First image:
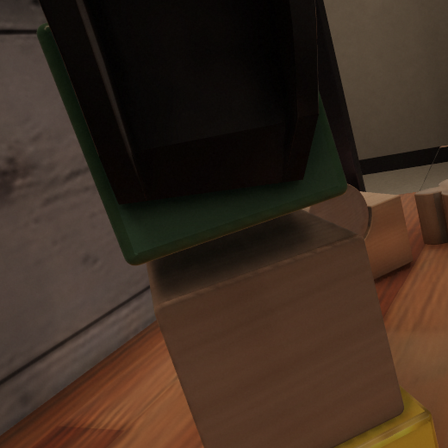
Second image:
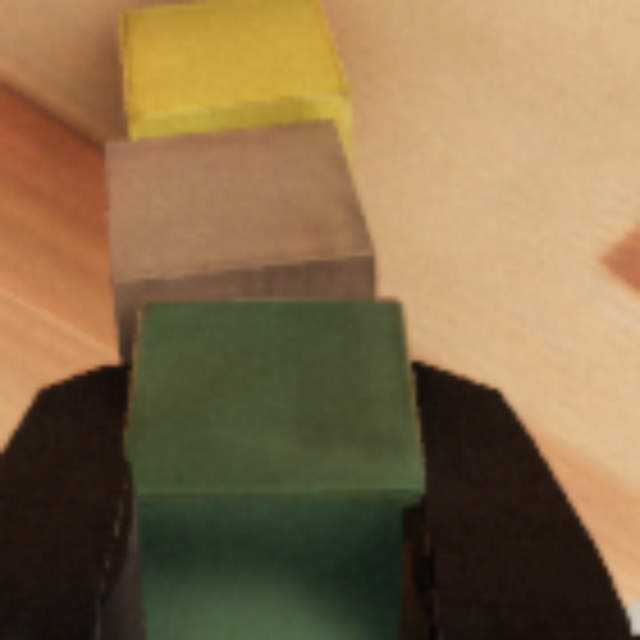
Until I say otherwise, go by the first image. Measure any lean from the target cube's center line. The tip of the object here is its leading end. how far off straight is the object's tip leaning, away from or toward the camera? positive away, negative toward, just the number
-7°
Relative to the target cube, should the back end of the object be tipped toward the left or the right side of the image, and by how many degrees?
Toward the right side, 2 degrees
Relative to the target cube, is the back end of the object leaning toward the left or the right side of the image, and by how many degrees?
Toward the left side, 2 degrees
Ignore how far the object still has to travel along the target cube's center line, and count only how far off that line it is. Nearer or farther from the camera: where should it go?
farther
